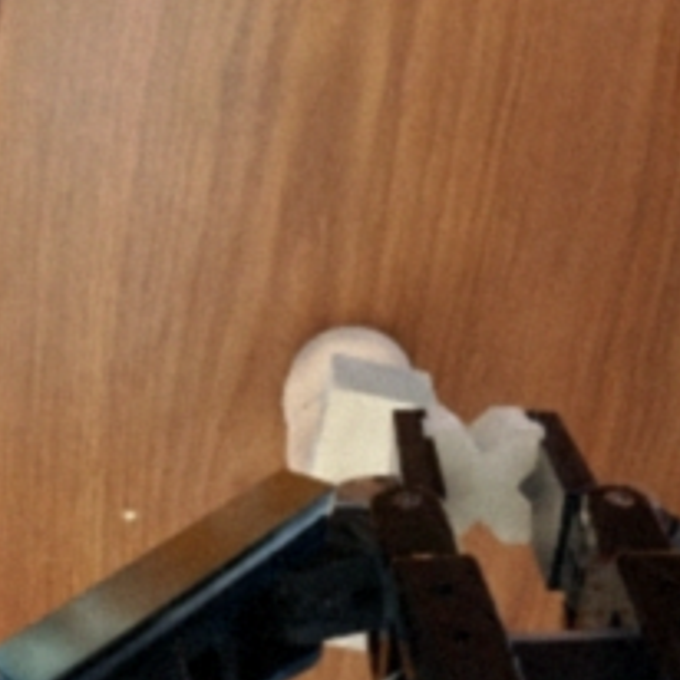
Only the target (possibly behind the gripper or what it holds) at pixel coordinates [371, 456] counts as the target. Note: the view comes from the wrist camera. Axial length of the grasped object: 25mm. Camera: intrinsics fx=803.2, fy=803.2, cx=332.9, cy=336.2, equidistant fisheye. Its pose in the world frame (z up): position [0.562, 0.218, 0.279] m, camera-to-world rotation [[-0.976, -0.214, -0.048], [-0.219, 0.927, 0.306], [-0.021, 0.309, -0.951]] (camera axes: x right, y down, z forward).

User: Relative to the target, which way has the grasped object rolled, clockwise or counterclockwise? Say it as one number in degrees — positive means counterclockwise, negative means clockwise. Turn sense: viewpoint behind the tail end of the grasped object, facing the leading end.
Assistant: 11
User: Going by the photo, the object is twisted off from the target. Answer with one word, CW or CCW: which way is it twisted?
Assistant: CCW
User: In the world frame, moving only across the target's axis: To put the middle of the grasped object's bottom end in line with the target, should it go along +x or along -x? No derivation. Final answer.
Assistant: +x
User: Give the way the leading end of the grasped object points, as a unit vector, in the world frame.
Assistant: [-0.04, 0.22, -0.97]
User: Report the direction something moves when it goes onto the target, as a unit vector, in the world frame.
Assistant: [0.00, 0.00, -1.00]
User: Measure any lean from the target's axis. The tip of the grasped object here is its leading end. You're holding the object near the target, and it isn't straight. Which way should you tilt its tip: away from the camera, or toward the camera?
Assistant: toward
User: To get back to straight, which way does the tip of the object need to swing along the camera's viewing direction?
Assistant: Toward the camera
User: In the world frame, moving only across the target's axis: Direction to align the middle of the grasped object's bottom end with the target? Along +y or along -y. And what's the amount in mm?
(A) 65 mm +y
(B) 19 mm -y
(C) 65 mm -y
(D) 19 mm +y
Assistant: D
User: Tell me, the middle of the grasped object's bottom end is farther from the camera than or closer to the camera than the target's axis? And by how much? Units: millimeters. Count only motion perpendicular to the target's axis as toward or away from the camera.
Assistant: closer, 12 mm
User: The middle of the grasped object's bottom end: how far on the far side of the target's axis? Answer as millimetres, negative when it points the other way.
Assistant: -12
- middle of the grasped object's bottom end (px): [463, 457]
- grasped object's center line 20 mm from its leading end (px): [478, 480]
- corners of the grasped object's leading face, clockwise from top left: [413, 403], [519, 406], [511, 508], [408, 507]
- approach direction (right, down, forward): [0.02, -0.31, 0.95]
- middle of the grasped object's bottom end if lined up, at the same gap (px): [374, 516]
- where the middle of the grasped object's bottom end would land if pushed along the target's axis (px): [448, 404]
